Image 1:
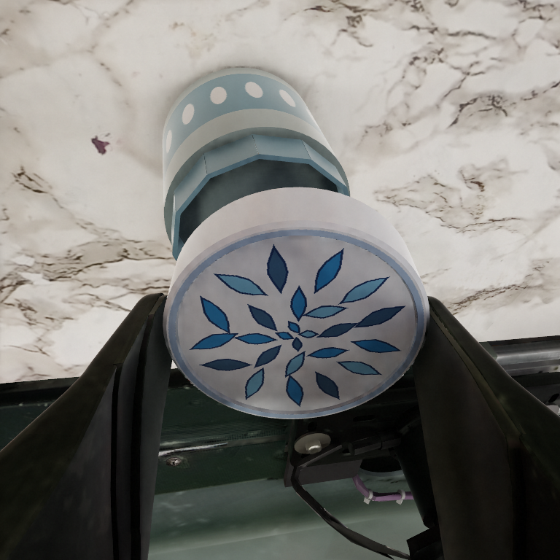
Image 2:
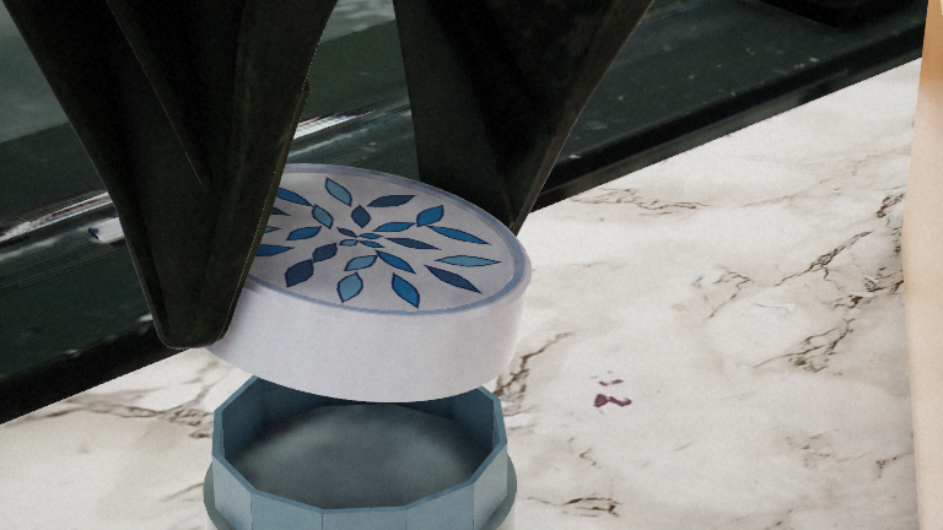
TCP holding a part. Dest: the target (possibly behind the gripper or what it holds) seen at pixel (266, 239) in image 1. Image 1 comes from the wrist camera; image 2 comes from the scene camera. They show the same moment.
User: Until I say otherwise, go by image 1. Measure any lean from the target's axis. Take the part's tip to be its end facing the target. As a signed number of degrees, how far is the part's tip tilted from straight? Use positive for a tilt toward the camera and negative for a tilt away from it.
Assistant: -7°
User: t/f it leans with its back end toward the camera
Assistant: true
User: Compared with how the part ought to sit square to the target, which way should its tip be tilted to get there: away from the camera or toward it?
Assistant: Toward it
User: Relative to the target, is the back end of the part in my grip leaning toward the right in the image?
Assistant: No
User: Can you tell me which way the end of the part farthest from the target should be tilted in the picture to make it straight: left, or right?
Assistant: Right
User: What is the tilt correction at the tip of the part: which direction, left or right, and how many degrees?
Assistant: Left, 8°
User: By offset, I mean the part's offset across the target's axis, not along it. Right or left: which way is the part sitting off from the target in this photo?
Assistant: right
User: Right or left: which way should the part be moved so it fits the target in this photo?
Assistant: left
